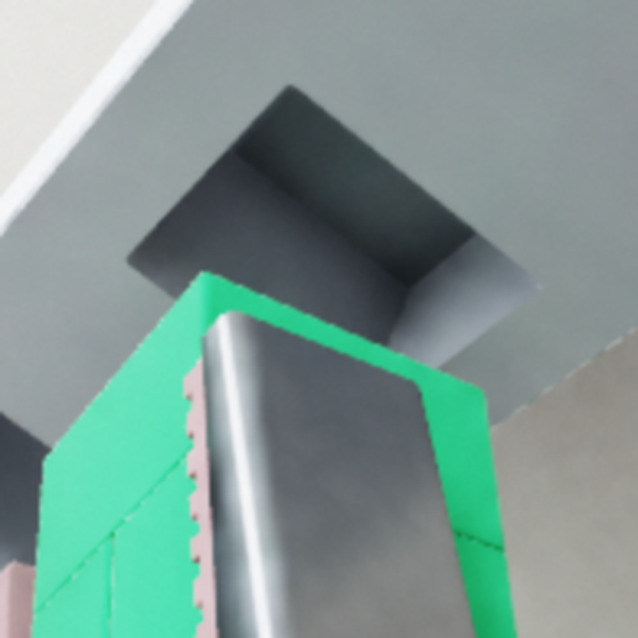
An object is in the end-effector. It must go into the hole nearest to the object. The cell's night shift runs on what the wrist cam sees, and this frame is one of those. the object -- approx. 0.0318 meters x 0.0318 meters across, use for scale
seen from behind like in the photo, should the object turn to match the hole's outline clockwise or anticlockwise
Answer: clockwise
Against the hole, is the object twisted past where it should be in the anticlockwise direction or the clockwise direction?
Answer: anticlockwise
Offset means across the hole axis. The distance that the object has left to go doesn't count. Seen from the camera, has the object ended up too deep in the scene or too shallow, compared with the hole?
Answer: Too deep
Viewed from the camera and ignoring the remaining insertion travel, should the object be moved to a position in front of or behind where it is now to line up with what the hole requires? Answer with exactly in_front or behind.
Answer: in_front
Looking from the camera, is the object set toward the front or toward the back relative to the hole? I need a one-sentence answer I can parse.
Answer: It is set toward the back.
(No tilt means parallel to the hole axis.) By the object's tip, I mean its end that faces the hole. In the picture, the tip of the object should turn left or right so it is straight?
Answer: right
